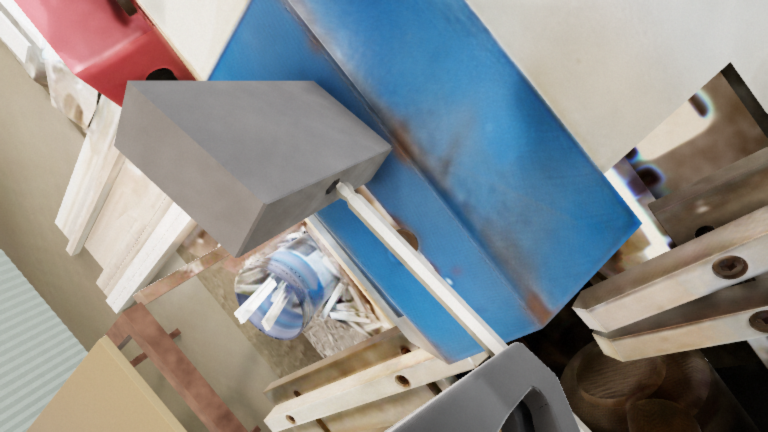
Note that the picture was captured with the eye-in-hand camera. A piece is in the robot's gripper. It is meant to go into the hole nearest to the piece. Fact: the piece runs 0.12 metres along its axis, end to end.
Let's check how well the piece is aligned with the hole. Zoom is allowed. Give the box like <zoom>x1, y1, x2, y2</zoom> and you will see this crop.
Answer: <zoom>290, 140, 420, 270</zoom>
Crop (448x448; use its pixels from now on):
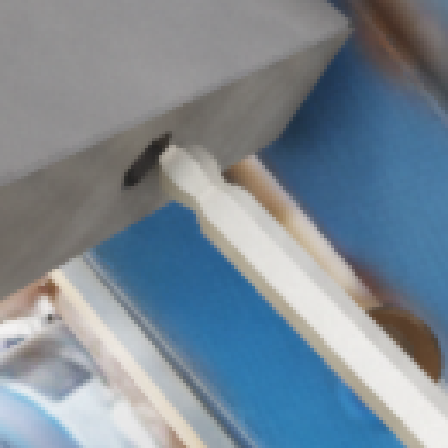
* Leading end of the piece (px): (169, 154)
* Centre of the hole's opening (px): (145, 162)
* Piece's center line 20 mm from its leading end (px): (316, 306)
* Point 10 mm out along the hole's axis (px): (227, 234)
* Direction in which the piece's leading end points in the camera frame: [-0.68, -0.70, 0.21]
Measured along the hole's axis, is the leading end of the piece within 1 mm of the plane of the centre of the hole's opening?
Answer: Yes
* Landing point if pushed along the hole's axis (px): (165, 151)
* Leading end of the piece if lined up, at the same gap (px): (150, 165)
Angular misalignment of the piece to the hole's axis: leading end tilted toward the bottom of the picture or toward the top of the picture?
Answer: Up
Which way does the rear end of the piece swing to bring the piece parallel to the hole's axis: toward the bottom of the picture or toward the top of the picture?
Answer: Up
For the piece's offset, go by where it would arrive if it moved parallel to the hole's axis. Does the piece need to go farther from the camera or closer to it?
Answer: Closer to the camera, by 2.8 mm.
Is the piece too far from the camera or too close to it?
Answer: Too far from the camera, by 2.8 mm.
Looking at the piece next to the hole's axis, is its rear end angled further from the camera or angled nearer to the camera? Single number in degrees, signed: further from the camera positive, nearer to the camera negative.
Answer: -7
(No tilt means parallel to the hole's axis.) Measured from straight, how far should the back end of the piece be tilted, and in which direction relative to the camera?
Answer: 7°, away from the camera
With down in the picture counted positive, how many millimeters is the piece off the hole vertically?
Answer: -1.9 mm
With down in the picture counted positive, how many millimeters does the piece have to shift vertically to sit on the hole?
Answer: 1.9 mm
